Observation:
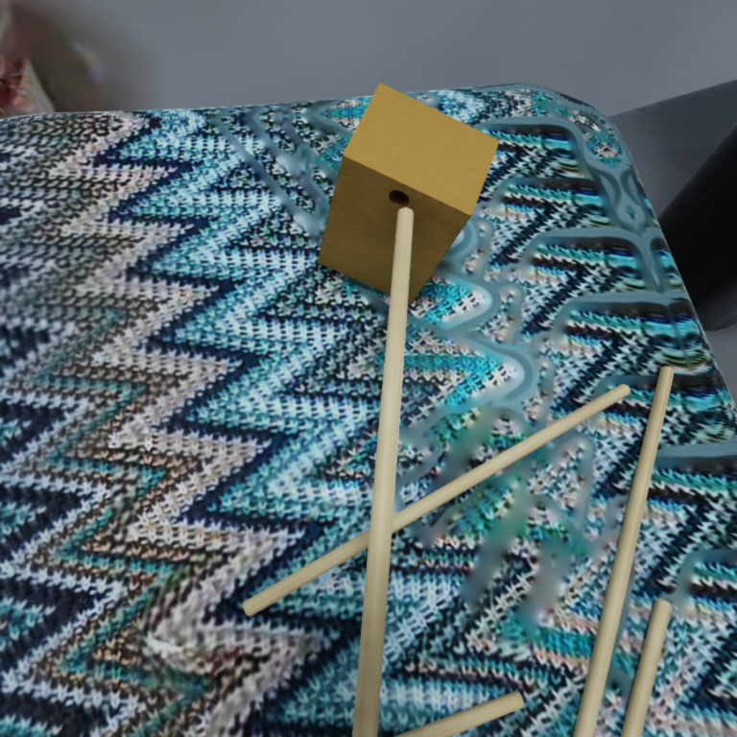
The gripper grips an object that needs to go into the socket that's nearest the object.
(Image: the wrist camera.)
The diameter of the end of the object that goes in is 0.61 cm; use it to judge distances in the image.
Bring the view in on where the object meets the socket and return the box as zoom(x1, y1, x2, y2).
zoom(360, 160, 470, 270)
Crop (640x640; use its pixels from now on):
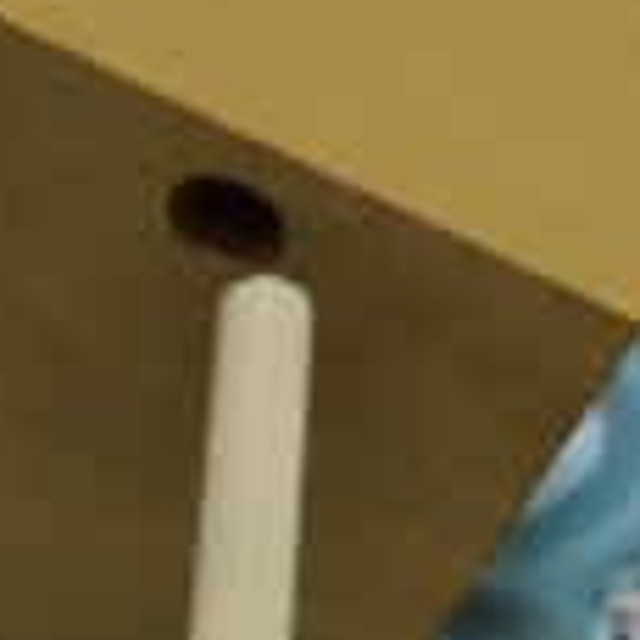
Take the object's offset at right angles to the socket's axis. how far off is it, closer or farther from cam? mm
closer, 3.2 mm
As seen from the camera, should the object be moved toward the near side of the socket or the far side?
far
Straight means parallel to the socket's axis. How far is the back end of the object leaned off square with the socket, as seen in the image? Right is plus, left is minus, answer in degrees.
15°
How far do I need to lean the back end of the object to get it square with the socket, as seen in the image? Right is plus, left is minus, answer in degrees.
-15°
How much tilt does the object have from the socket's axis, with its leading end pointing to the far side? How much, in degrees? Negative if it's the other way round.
4
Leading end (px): (267, 297)
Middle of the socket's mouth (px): (226, 223)
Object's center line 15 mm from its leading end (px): (252, 489)
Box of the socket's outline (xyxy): [167, 174, 286, 270]
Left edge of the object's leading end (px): (222, 286)
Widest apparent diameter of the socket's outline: 128 px
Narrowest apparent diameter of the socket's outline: 83 px
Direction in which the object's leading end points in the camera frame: [0.09, -0.91, 0.40]
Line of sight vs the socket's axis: 51°
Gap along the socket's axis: 6.5 mm
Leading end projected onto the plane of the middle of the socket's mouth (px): (299, 221)
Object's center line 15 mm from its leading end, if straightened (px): (189, 478)
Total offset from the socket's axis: 5.4 mm
